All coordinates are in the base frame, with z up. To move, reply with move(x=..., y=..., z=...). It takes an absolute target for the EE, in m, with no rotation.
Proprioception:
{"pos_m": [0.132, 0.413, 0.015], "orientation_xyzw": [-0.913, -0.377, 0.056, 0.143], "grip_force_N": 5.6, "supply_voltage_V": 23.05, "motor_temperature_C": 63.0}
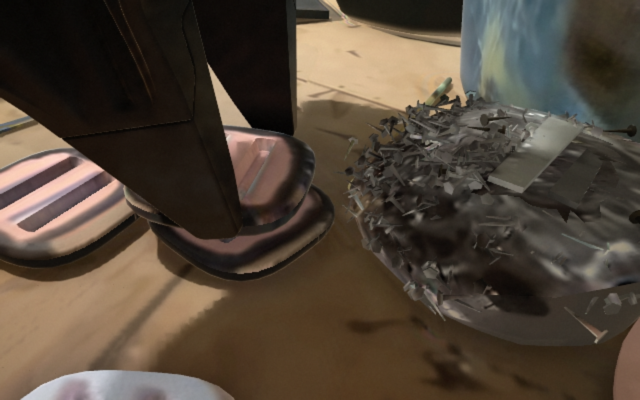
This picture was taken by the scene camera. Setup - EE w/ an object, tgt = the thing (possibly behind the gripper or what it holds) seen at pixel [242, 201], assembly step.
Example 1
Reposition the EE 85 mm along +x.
move(x=0.217, y=0.413, z=0.015)
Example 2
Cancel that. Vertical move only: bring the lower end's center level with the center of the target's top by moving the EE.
move(x=0.132, y=0.413, z=0.010)
